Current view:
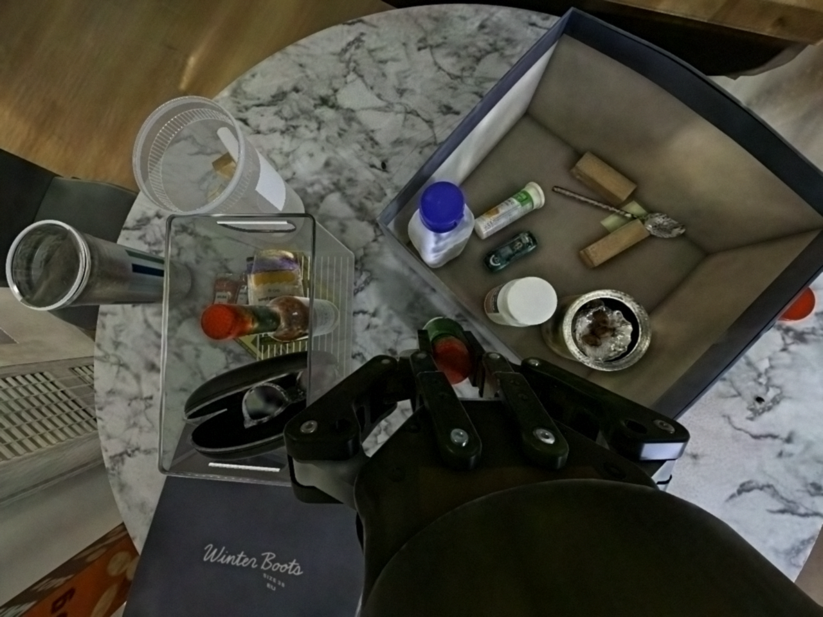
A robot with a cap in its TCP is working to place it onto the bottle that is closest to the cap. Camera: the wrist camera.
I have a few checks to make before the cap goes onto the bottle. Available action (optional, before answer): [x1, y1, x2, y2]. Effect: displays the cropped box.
[390, 310, 490, 410]
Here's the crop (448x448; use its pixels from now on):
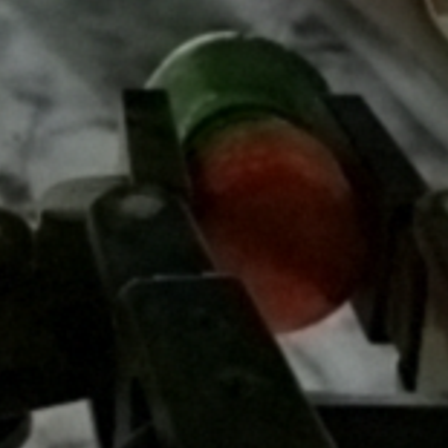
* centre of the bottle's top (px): (254, 192)
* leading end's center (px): (254, 200)
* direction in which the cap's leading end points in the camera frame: [-0.04, -0.30, 0.95]
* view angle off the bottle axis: 9°
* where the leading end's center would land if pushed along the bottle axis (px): (252, 192)
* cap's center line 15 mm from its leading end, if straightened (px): (260, 218)
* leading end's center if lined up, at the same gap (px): (256, 200)
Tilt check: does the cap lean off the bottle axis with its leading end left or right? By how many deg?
left, 8°
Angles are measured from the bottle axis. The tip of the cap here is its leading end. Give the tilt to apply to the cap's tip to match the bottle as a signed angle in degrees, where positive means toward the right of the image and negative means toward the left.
+8°
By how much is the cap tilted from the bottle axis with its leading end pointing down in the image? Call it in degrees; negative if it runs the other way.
-20
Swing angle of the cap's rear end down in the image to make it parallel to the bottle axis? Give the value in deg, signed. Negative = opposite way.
-20
